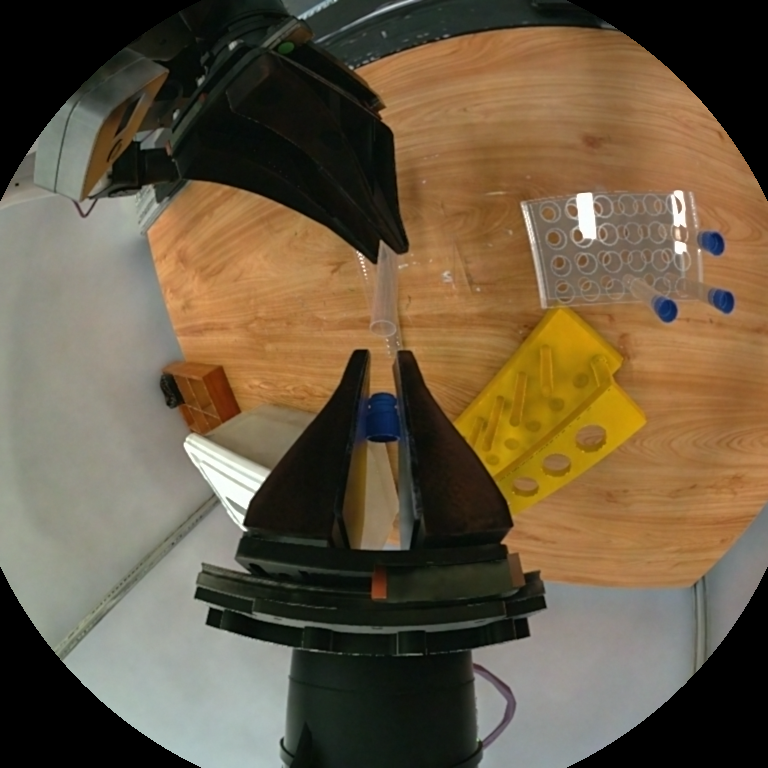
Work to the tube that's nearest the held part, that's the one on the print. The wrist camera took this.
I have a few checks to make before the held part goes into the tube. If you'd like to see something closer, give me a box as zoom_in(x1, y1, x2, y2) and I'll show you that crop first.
zoom_in(310, 260, 510, 460)
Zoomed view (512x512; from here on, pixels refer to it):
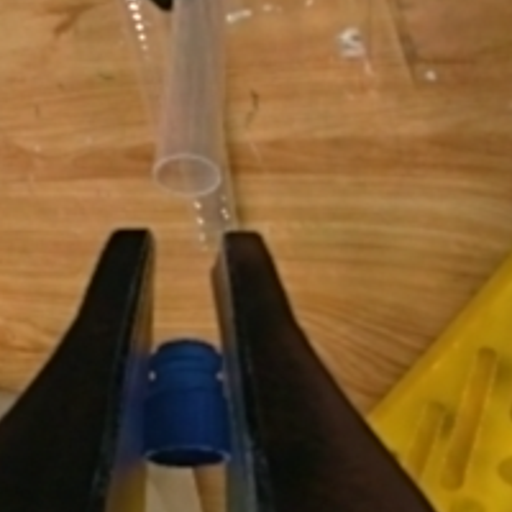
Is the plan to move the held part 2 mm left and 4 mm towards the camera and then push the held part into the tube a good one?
No. That move goes the wrong way. Tilt the held part's rear end 4° left, pivoting on its leading end. Move the held part 2 mm left and 4 mm away from the camera. Then push it straight in.
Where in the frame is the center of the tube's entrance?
[187, 176]
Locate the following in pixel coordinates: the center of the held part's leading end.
[186, 350]
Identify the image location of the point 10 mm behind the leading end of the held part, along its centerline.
[186, 413]
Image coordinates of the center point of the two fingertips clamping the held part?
[188, 303]
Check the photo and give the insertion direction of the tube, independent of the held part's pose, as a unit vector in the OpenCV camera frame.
[0.06, -0.90, 0.43]
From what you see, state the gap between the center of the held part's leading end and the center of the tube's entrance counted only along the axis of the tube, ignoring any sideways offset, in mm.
35
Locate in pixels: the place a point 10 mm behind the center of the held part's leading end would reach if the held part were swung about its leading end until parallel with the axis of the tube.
[181, 413]
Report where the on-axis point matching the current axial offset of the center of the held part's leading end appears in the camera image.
[172, 360]
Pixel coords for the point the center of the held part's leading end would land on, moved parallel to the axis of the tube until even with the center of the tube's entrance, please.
[199, 162]
